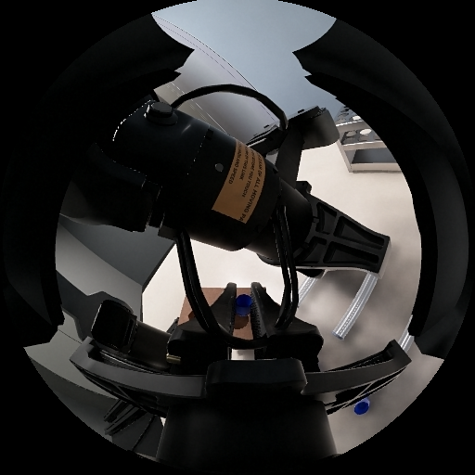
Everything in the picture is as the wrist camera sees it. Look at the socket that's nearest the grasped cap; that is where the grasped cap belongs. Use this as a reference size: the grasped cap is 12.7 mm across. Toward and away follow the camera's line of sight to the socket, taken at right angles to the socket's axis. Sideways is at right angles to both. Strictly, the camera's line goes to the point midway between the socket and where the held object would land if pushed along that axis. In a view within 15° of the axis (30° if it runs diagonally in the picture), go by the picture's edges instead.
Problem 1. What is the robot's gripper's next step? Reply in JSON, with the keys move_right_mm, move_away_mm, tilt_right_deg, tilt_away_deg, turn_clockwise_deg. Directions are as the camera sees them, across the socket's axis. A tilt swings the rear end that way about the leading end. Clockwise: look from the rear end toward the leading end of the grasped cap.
{"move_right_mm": -7.1, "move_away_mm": 0.4, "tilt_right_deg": -15, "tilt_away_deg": 1, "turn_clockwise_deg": 0}

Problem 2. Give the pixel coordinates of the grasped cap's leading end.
(243, 310)

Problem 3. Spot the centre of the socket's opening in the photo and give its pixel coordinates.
(238, 319)

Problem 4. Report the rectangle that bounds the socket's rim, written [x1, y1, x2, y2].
[228, 310, 248, 329]

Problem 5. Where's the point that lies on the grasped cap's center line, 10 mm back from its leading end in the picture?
(243, 305)

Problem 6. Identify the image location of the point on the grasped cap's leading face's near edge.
(246, 316)

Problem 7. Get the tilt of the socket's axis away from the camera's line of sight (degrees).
21

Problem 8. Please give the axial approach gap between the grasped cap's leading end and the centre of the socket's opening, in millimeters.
12

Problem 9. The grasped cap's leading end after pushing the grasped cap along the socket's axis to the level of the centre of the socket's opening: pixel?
(245, 315)
